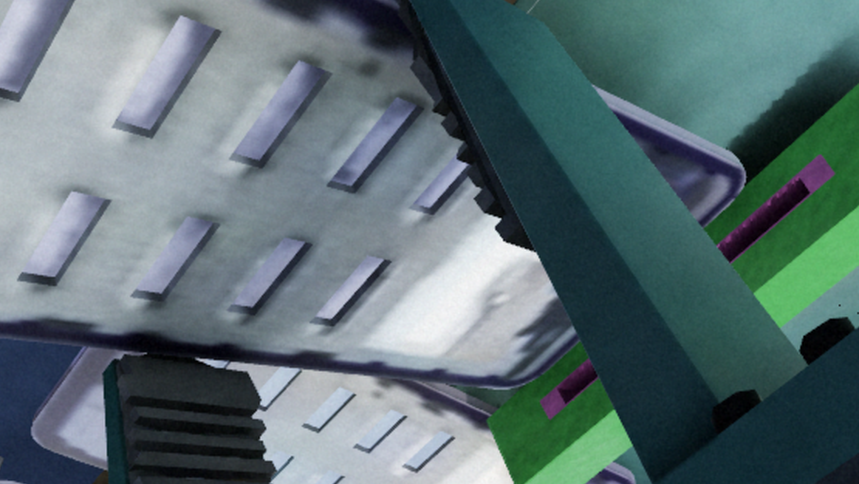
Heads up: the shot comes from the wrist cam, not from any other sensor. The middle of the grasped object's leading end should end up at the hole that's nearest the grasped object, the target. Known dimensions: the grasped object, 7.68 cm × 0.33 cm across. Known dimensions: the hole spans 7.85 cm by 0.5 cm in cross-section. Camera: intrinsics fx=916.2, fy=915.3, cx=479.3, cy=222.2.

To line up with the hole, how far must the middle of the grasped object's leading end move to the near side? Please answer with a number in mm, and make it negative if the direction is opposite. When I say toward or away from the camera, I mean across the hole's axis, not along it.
+2.9

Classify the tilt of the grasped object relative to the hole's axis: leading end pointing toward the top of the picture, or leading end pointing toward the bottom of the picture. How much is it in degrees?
0°

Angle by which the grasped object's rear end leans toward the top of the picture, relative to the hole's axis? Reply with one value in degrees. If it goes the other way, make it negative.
0

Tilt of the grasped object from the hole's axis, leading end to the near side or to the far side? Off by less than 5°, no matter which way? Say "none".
none

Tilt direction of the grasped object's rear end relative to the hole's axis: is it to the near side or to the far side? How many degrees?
0°
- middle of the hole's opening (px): (672, 298)
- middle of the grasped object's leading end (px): (630, 287)
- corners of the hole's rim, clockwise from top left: (556, 388), (797, 176), (810, 192), (565, 405)
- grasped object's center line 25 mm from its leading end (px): (558, 269)
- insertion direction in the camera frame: [0.70, 0.20, 0.69]
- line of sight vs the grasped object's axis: 37°
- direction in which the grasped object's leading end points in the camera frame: [0.70, 0.20, 0.69]
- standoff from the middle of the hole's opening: 12.9 mm
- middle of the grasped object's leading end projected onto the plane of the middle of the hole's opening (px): (662, 295)
